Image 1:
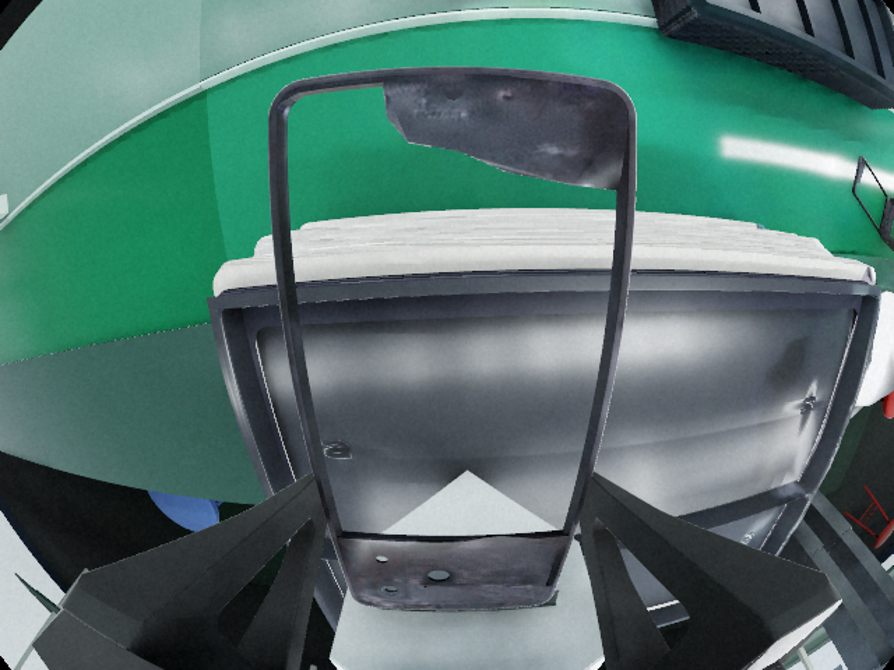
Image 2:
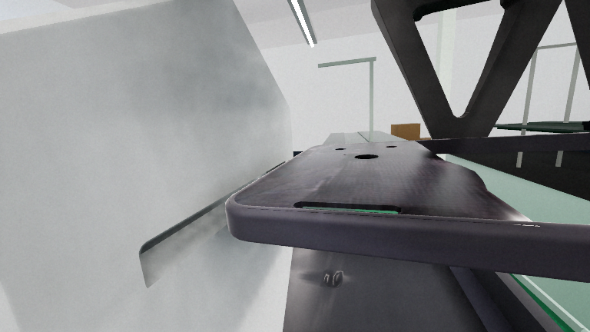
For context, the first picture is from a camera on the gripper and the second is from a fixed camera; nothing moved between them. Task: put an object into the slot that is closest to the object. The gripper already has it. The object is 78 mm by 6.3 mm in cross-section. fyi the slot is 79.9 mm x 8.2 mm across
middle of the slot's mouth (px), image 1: [468, 604]
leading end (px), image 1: [452, 605]
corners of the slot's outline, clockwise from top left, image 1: [378, 594], [559, 589], [562, 604], [375, 608]
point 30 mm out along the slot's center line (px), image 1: [467, 566]
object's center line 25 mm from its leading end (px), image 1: [452, 572]
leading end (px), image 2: [285, 169]
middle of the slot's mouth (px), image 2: [250, 193]
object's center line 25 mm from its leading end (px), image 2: [358, 169]
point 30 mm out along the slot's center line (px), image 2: [338, 195]
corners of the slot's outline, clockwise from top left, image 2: [136, 247], [285, 160], [286, 175], [146, 289]
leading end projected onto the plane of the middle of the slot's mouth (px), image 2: [256, 170]
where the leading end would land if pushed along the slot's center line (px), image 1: [453, 617]
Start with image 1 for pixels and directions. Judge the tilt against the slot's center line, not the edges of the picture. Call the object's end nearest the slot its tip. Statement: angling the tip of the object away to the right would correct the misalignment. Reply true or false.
true
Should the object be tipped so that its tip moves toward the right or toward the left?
Its tip should move toward the right.
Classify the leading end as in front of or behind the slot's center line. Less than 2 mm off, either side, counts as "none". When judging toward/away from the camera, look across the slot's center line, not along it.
in front
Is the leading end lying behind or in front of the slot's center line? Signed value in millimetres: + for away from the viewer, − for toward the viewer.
-6.4
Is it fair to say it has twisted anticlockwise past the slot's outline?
Yes
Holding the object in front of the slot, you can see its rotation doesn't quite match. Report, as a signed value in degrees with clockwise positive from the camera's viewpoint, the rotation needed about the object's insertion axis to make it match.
+2 degrees
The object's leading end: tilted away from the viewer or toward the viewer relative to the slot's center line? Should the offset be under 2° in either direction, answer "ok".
ok
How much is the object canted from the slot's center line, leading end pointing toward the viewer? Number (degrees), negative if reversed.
-1
